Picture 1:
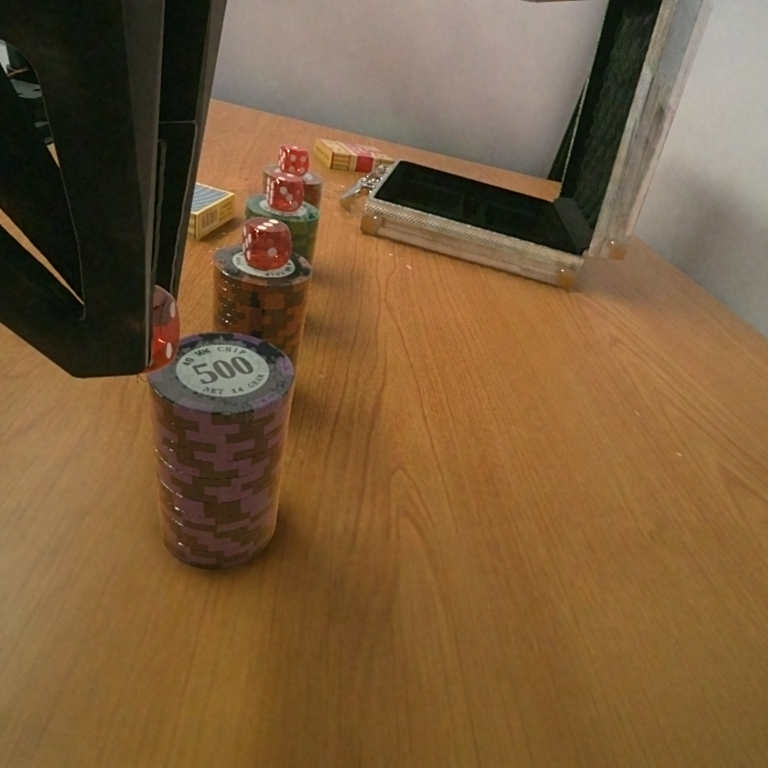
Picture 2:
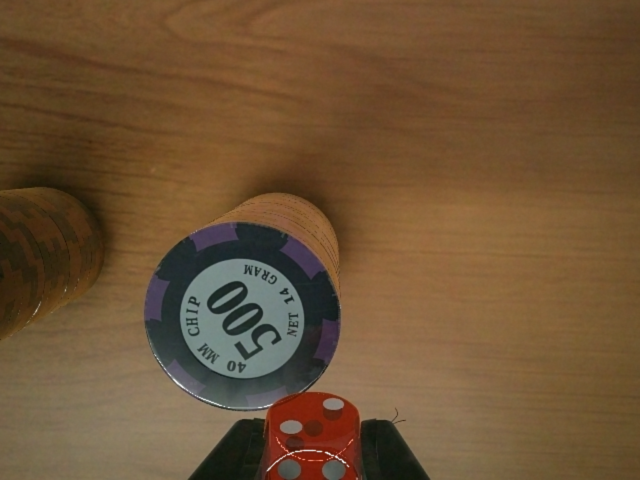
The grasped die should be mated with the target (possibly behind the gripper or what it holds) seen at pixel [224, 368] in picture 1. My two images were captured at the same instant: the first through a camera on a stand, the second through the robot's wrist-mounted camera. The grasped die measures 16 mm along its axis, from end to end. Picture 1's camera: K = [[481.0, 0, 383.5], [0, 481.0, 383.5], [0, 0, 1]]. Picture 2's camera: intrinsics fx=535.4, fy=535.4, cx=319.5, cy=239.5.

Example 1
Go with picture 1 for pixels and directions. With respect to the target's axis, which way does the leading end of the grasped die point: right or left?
right

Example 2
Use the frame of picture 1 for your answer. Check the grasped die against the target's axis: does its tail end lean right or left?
left

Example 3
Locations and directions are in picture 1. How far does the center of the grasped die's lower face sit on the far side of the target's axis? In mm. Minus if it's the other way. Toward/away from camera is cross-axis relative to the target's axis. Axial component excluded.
-10

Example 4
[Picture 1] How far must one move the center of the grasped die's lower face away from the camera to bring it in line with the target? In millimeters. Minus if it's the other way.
10

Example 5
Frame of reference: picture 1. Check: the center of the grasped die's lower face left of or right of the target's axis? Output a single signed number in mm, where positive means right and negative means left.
-20

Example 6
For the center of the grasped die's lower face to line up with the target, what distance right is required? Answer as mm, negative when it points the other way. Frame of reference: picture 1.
20
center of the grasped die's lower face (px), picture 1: (141, 356)
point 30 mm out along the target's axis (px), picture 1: (227, 271)
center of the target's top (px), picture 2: (241, 319)
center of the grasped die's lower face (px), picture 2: (313, 428)
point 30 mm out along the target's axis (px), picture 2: (209, 383)
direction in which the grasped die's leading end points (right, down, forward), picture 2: [0.01, -0.26, 0.97]
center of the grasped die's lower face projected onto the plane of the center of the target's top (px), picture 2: (315, 399)
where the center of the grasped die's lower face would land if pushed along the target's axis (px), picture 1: (144, 393)

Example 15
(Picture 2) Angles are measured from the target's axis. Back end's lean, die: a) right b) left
a

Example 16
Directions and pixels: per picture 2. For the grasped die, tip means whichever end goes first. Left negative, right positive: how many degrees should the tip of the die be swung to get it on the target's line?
2°
